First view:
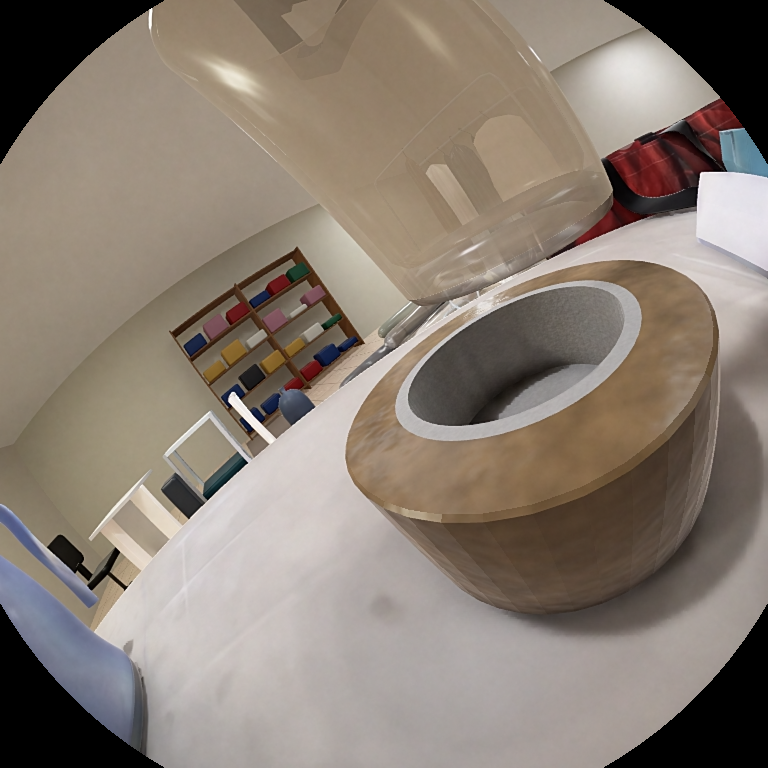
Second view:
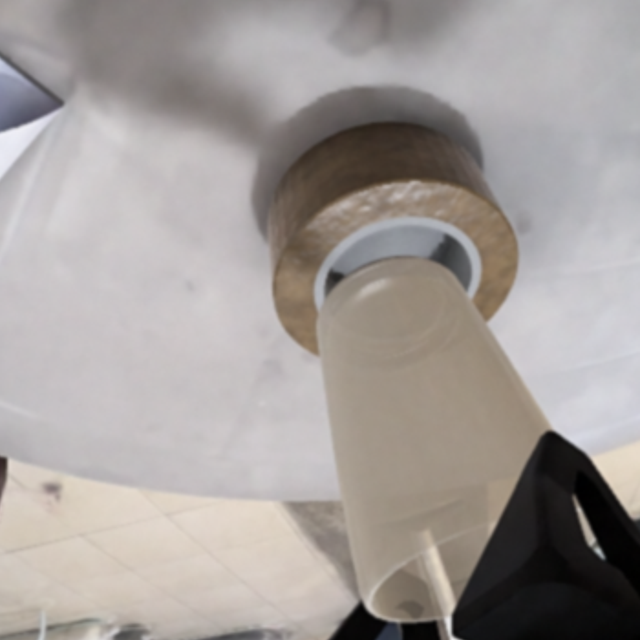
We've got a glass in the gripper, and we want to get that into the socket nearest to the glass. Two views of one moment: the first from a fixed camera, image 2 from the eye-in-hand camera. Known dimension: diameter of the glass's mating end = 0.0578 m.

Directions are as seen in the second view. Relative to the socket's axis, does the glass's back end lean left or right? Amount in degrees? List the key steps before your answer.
Leading end at [389, 311]
50 mm back along its center line: [430, 422]
If it were straight, that would be at [421, 425]
The difference has a component of 10.1 px right
At about 3.27 px/mm, that's 10.1 / 3.27 = 3.1 mm
Its back end leans asin(3.1 / 50) = 4° that way, so its leading end points left
=> 4 deg right

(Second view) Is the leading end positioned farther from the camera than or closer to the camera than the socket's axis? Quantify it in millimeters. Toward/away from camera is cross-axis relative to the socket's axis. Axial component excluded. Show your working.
The second view: leading end at [389, 311], socket at [399, 286]
The first view: leading end at [510, 245], socket at [508, 341]
Let g be the gap along the axis, d the offset away from the second view's camera, and s the offset to the right in the second view
s ≈ -6.1 mm
In the second view it looks 7.7 mm out along the axis: 0.69 g + 0.72 d + 0.01 s = 7.7
In the first view it looks 10.9 mm across the axis (right is positive): -0.82 d - 0.57 s = 10.9
Solving: g = 20.7 mm, d = -9.1 mm
=> 9.1 mm closer

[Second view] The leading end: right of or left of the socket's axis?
left
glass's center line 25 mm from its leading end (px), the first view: [447, 152]
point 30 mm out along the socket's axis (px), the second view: [415, 341]
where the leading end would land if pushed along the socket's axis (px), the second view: [379, 273]
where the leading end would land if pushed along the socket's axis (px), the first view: [547, 322]
